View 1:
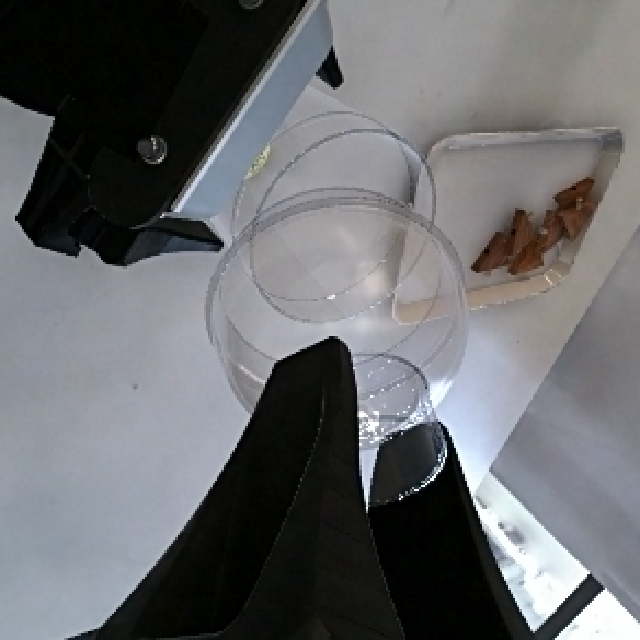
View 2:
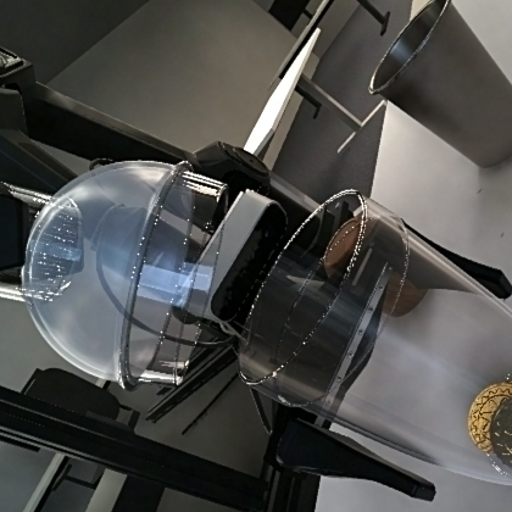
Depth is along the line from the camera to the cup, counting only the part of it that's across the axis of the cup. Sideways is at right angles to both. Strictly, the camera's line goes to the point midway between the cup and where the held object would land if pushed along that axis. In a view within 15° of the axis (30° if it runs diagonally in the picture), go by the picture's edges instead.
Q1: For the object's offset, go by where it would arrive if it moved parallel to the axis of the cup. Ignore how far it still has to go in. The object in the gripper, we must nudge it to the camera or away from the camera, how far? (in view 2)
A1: To the camera, 11.4 mm.
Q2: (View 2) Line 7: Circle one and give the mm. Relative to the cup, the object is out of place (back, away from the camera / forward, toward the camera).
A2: Back, away from the camera, 11.4 mm
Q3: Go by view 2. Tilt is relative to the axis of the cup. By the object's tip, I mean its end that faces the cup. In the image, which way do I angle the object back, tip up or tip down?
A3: Tip down
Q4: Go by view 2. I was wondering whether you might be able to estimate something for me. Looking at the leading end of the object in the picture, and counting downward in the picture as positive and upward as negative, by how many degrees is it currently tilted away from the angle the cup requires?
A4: -16.5°
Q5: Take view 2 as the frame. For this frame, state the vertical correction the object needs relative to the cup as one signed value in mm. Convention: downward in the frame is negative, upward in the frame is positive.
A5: +18.5 mm
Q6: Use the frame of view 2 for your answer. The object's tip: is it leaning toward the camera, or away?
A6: toward
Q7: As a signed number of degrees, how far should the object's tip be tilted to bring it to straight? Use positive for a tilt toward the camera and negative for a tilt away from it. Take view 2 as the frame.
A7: -11.7°
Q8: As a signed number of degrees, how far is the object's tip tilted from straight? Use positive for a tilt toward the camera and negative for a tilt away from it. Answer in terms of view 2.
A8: +11.7°
